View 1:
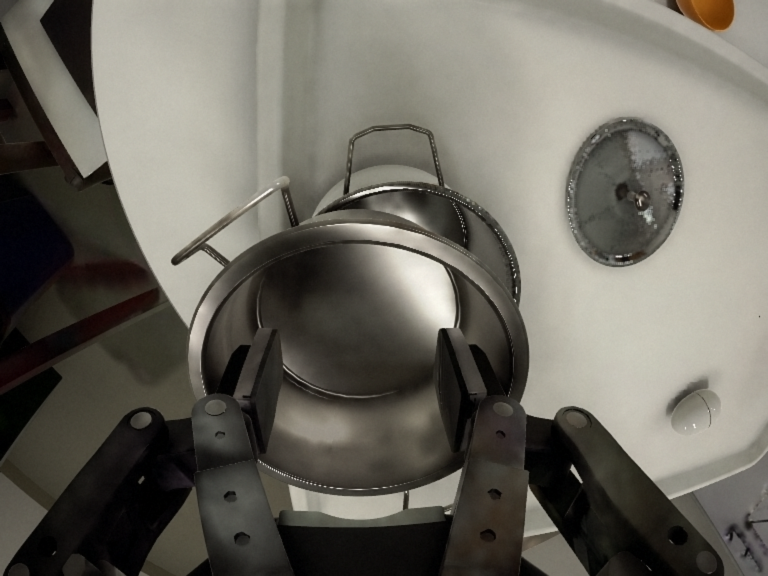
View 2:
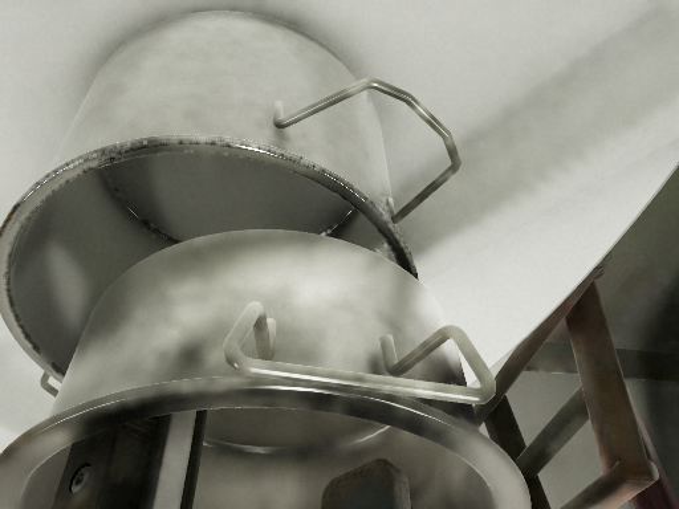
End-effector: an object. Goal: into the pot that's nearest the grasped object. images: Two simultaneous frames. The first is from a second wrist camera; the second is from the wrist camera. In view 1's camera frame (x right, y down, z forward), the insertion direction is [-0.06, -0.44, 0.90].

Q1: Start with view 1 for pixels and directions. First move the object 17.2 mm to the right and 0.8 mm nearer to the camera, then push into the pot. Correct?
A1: Yes. It's already straight, so go ahead.
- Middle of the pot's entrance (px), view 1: (402, 307)
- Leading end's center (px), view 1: (358, 317)
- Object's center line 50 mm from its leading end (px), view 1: (357, 408)
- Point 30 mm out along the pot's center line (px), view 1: (411, 352)
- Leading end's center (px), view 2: (274, 355)
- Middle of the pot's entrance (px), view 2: (213, 317)
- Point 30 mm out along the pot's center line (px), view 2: (196, 430)
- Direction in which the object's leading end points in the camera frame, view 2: [-0.03, -0.68, 0.73]
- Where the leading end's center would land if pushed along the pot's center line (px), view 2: (274, 346)
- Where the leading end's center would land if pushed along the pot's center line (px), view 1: (358, 314)
